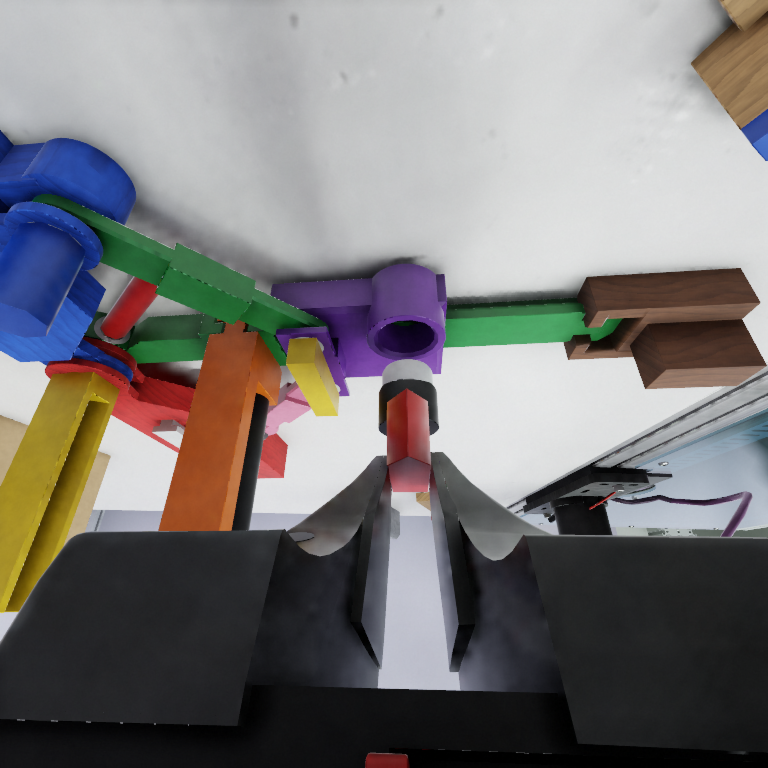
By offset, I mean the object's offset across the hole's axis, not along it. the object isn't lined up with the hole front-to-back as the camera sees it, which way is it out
back, away from the camera
